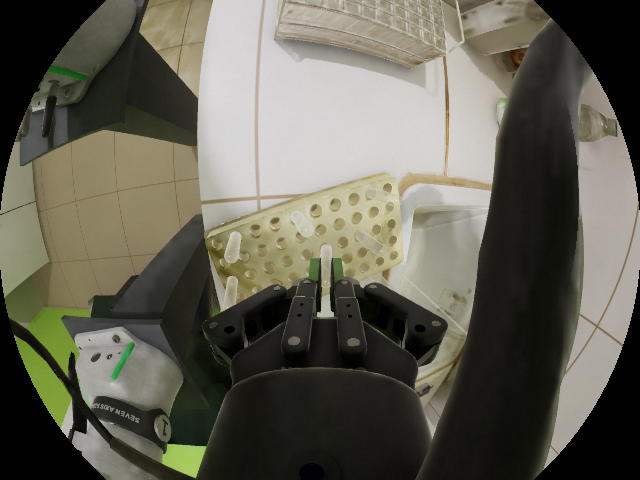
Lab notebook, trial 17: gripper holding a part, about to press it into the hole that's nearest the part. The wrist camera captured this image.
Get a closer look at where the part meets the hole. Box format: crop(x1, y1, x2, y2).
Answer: crop(280, 210, 380, 310)
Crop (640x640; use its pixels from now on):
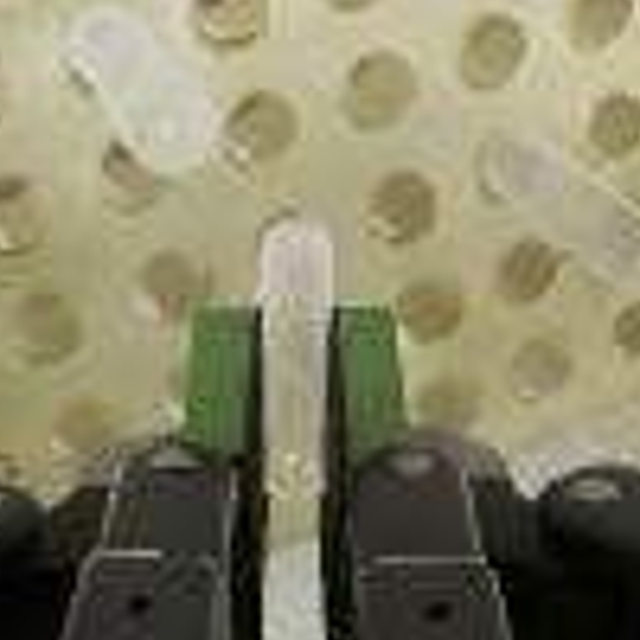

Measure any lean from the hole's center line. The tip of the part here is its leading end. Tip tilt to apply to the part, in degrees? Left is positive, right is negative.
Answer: +18.0°
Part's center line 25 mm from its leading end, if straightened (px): x=347, y=311
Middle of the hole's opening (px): x=289, y=244
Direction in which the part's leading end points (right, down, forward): [0.03, -0.34, 0.94]
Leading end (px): x=296, y=249
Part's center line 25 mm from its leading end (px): x=295, y=313
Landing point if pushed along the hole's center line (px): x=291, y=244
